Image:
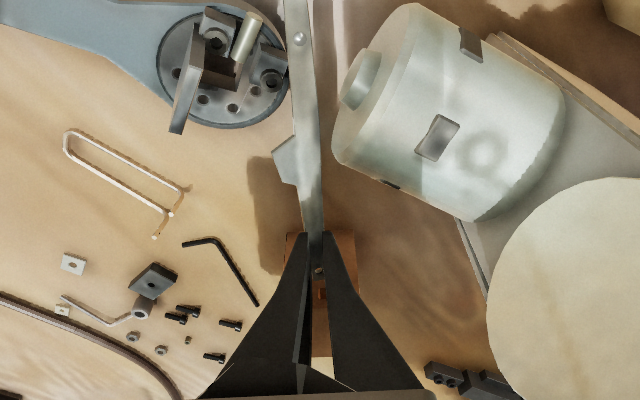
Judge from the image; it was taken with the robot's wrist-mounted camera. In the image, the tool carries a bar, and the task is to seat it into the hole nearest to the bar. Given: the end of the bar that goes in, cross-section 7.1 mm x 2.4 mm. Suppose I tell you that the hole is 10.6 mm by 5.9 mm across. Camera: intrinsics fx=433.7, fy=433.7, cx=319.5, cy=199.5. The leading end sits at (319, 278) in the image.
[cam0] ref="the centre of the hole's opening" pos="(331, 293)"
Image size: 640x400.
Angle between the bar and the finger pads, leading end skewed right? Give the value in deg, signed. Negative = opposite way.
+1
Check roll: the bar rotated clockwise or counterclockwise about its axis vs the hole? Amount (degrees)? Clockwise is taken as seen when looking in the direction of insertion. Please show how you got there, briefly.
Across its leading end, its midline runs from (312, 280) to (326, 276)
Matched to the hole, that would run from (312, 279) to (327, 278)
So it's rolled about 15° counterclockwise
=> Counterclockwise, 15 degrees
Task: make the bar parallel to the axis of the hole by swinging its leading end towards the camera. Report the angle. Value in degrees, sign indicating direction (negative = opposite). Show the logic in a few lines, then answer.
Leading end at (319, 278)
50 mm back along its center line: (308, 167)
If it were straight, that would be at (311, 166)
The difference has a component of 0.7 px closer to the camera
At about 1.56 px/mm, that's 0.7 / 1.56 = 0.4 mm
Its back end leans asin(0.4 / 50) = 0° that way
=> 0
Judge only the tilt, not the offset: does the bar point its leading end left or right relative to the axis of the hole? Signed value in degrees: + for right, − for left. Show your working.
Leading end at (319, 278)
50 mm back along its center line: (308, 167)
If it were straight, that would be at (311, 166)
The difference has a component of 3.3 px left
At about 3.12 px/mm, that's 3.3 / 3.12 = 1.1 mm
Its back end leans asin(1.1 / 50) = 1° that way, so its leading end points right
=> +1
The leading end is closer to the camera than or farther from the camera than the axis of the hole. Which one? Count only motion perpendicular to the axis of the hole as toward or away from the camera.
Farther
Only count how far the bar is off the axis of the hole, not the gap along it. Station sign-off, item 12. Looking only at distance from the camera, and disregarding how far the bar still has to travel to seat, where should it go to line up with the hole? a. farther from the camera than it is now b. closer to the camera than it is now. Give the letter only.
b
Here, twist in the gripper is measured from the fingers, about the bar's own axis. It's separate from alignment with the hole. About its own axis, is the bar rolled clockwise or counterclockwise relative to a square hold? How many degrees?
Counterclockwise, 14 degrees
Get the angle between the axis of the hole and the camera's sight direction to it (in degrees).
43 degrees
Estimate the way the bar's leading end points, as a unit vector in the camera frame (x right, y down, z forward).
[0.07, 0.82, 0.57]
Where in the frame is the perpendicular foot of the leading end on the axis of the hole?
(330, 280)
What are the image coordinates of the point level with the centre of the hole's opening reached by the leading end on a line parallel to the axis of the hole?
(320, 290)
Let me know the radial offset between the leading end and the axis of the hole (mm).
4.4 mm
